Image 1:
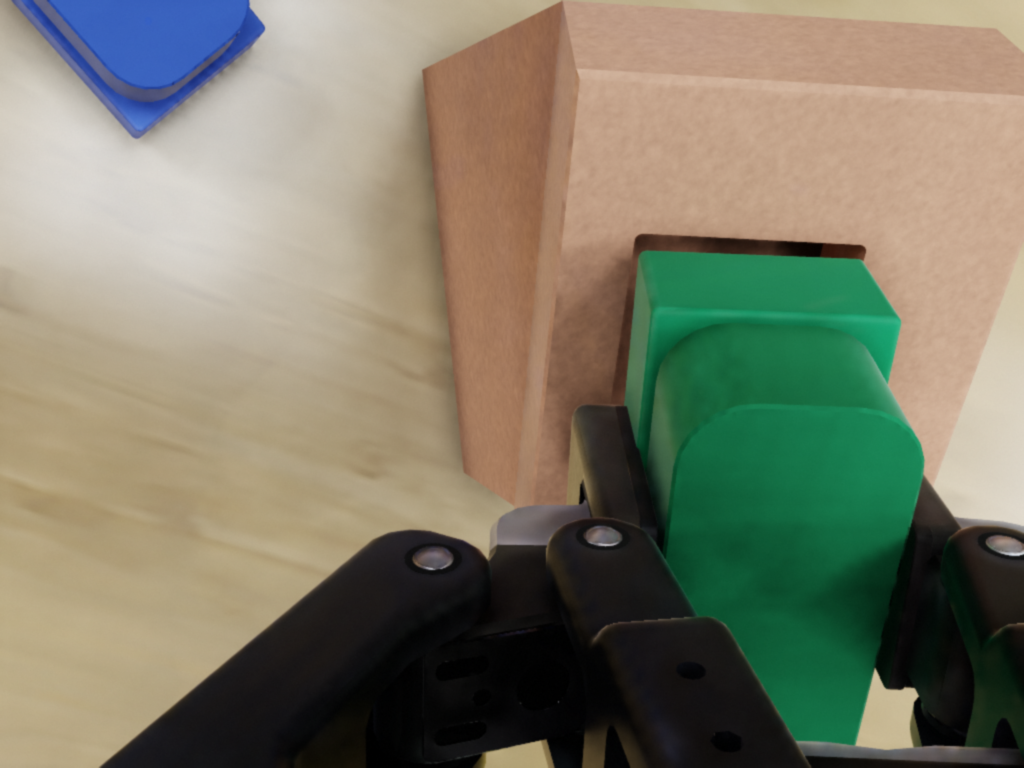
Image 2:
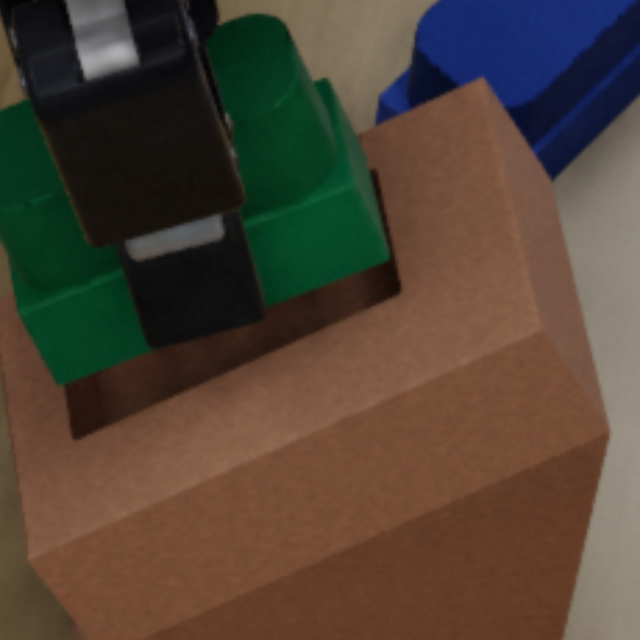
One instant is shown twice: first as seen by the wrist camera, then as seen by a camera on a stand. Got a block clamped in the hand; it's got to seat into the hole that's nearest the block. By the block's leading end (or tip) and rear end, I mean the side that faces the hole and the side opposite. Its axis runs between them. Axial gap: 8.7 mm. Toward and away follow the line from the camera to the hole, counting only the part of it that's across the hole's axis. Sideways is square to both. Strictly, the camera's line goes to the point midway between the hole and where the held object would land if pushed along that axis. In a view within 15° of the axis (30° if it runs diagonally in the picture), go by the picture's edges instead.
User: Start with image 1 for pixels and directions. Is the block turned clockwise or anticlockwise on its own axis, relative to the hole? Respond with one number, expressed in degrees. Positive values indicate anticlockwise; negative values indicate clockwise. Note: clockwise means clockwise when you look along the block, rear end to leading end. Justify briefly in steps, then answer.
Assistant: Across its leading end, its midline runs from (620, 444) to (826, 452)
Matched to the hole, that would run from (620, 441) to (825, 455)
So it's rolled about 2° anticlockwise
=> +2
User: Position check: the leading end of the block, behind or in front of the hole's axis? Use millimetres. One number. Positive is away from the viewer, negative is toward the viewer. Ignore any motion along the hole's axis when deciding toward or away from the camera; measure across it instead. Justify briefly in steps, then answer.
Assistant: Image 1: leading end at (723, 448), hole at (713, 422)
Image 2: leading end at (211, 268), hole at (225, 303)
Let g be the gap along the axis, d the offset away from image 1's camera, and s the offset to the right in image 1
s ≈ 0.5 mm
In image 1 it looks 4.1 mm out along the axis: 0.63 g + 0.78 d = 4.1
In image 2 it looks 6.4 mm out along the axis: 0.76 g - 0.05 d - 0.64 s = 6.4
Solving: g = 8.7 mm, d = -1.8 mm
=> -1.8
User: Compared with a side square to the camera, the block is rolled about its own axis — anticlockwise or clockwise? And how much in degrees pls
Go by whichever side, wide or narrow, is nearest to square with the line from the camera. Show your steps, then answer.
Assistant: Across its leading end, its midline runs from (620, 444) to (826, 452)
Square to the camera, that would run from (623, 474) to (826, 421)
So it's rolled about 20° clockwise
=> Clockwise, 20 deg
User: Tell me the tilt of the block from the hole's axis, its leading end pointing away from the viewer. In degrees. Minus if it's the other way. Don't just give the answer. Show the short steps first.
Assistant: Leading end at (723, 448)
30 mm back along its center line: (757, 573)
If it were straight, that would be at (764, 593)
The difference has a component of 19.3 px toward the viewer
At about 5.47 px/mm, that's 19.3 / 5.47 = 3.5 mm
Its rear end leans asin(3.5 / 30) = 7° that way, so its leading end points away from the viewer
=> +7
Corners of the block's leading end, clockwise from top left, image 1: (639, 249), (865, 258), (793, 614), (604, 607)
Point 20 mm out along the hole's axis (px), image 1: (736, 507)
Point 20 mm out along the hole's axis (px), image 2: (174, 233)
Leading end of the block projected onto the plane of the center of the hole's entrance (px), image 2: (233, 299)
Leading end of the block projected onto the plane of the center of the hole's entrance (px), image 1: (713, 413)
